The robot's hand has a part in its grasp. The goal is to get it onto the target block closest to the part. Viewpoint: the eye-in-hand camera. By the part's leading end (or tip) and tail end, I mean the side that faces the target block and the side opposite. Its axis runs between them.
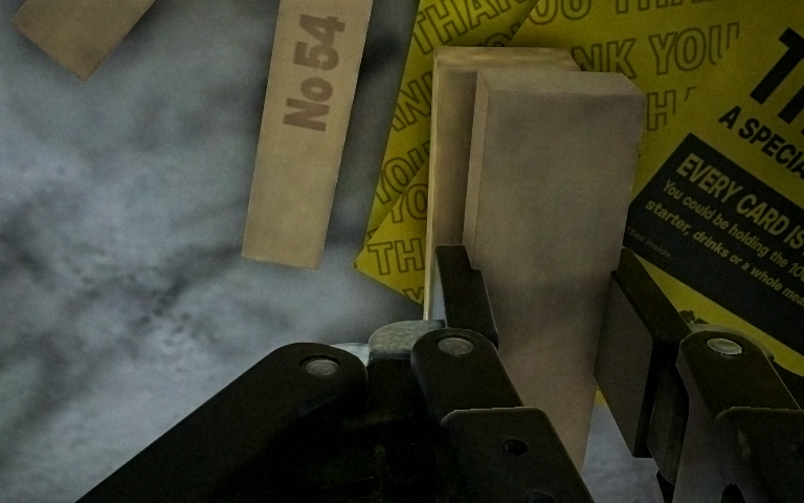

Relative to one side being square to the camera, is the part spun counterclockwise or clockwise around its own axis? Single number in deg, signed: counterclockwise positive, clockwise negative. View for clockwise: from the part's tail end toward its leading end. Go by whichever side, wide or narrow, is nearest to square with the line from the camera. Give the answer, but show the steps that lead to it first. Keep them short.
Across its leading end, its midline runs from [459, 265] to [592, 268]
Square to the camera, that would run from [463, 290] to [590, 243]
So it's rolled about 25° clockwise
So: -25

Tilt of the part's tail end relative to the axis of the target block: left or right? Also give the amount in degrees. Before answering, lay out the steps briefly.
Leading end at [526, 267]
10 mm back along its center line: [536, 292]
If it were straight, that would be at [535, 294]
The difference has a component of 1.4 px right
At about 5.66 px/mm, that's 1.4 / 5.66 = 0.2 mm
Its tail end leans asin(0.2 / 10) = 1° that way, so its leading end points left
So: right, 1°

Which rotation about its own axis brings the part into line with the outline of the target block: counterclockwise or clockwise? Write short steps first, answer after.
Across its leading end, its midline runs from [459, 265] to [592, 268]
Matched to the target block, that would run from [459, 267] to [592, 266]
So it's rolled about 2° clockwise
So: counterclockwise

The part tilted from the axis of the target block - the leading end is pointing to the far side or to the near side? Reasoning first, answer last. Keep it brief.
If it were straight, the part would be seen about 31° from end-on
It's seen about 29° from end-on
Its tail end leans 31 - 29 = 2° to the near side, so its leading end points to the far side
So: far side

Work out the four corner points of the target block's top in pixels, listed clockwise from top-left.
[437, 67], [585, 69], [543, 414], [422, 415]

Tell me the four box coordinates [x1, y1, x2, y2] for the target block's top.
[422, 67, 585, 415]

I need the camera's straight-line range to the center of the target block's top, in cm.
17.8 cm

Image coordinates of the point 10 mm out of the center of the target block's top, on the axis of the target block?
[502, 285]

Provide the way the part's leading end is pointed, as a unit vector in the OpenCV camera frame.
[-0.05, -0.44, 0.90]

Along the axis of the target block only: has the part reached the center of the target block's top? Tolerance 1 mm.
no

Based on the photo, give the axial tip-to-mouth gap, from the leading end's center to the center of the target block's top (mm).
5.9 mm

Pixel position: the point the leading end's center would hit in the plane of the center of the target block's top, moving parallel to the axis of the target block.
[521, 252]
